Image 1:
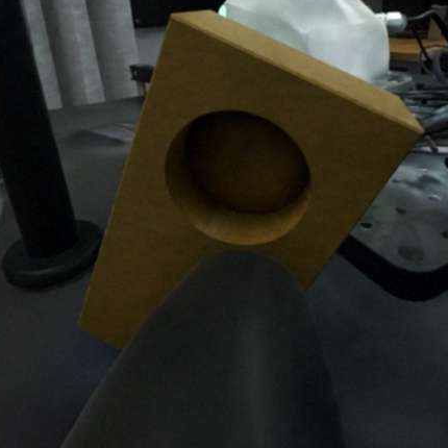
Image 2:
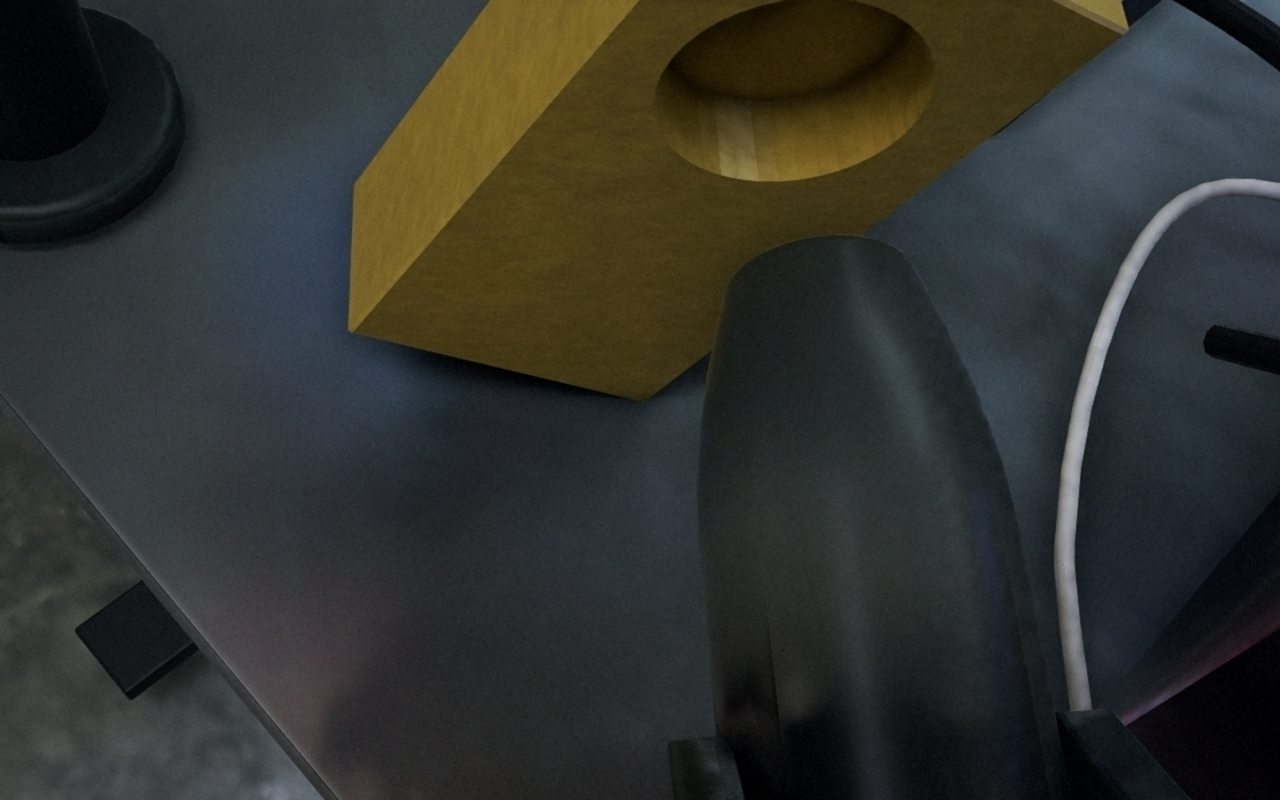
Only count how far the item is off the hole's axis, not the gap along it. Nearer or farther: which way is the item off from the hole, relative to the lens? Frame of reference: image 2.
Farther
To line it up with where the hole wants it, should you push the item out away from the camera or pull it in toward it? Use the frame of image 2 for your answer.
Pull in
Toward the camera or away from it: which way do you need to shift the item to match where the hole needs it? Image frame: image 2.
Toward
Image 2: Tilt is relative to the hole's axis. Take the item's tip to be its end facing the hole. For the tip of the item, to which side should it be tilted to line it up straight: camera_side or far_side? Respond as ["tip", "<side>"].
["tip", "far_side"]
